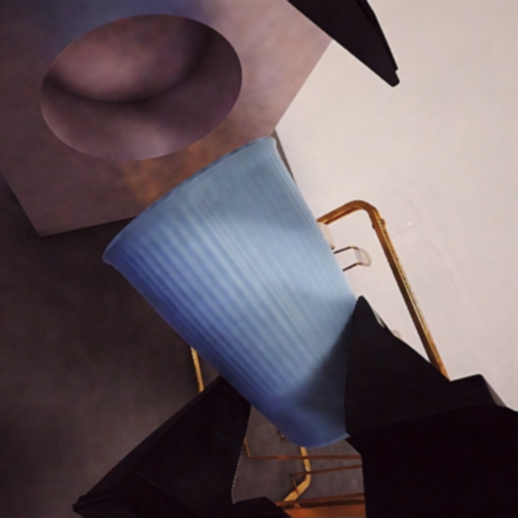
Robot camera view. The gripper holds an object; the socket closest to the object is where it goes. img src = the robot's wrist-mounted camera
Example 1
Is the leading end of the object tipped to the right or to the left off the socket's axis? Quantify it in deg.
Left, 15°

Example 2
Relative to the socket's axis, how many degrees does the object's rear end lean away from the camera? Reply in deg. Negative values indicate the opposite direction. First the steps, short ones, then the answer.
If it were straight, the object would be seen about 68° from end-on
It's seen about 82° from end-on
Its rear end leans 82 - 68 = 14° further from the camera, so its leading end points nearer to the camera
So: +14
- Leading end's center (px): (191, 200)
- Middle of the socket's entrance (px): (152, 105)
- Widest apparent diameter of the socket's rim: 204 px
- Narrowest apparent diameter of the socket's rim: 142 px
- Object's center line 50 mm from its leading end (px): (260, 294)
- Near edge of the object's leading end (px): (191, 174)
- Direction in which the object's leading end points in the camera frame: [-0.58, -0.80, -0.11]
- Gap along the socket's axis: 47.8 mm
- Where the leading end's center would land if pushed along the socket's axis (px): (154, 104)
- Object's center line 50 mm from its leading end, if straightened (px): (235, 311)
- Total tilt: 20°
